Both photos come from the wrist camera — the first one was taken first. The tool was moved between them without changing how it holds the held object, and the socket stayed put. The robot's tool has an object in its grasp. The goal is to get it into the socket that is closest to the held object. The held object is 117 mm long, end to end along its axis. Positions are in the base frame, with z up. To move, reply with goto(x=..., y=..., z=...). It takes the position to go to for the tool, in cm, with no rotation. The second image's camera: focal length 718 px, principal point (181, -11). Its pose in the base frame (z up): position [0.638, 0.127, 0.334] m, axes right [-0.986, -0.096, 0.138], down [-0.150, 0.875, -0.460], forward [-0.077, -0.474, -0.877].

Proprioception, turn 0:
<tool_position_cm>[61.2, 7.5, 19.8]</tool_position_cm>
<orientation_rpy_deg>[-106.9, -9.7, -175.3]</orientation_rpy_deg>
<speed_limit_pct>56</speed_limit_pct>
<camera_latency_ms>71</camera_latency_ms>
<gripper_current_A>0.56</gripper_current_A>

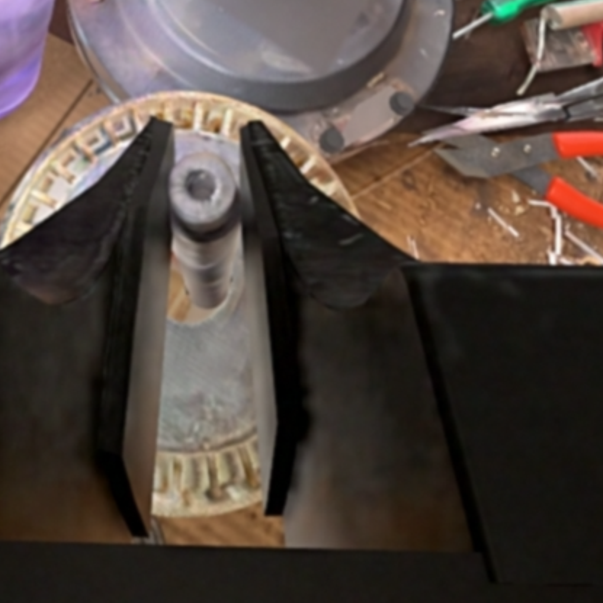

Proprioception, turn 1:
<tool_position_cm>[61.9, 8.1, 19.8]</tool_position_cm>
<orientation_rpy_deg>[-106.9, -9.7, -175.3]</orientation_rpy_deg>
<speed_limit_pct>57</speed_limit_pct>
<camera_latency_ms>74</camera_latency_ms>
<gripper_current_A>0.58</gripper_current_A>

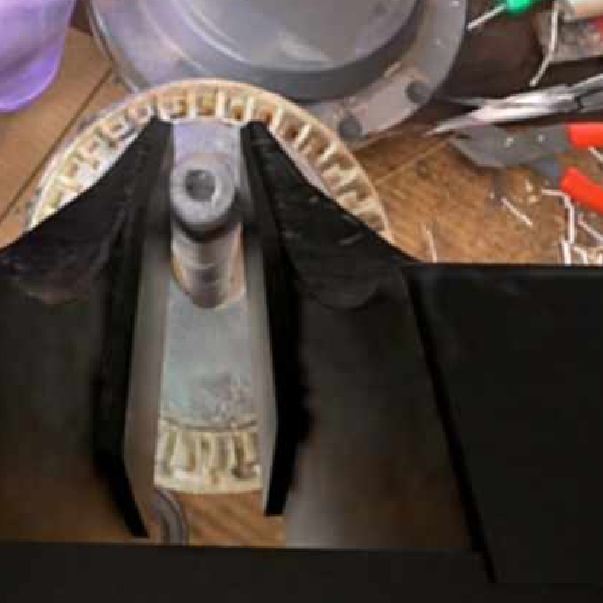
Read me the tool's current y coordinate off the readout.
8.1

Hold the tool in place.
goto(x=61.9, y=8.1, z=19.8)
